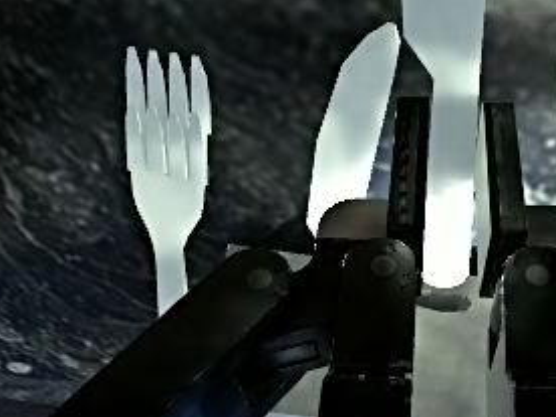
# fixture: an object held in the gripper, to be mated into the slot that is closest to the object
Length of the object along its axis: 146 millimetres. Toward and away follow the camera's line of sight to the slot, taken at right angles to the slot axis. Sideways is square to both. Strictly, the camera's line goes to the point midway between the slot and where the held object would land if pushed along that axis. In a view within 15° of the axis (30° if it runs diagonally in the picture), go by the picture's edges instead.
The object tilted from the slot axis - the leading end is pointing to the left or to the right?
right

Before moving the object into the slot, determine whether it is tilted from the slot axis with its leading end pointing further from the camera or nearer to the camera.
nearer
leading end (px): [444, 285]
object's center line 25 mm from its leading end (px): [446, 224]
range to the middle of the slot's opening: 19.8 cm
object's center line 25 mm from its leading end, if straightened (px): [466, 245]
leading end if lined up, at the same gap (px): [450, 287]
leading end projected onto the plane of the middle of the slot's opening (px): [435, 300]
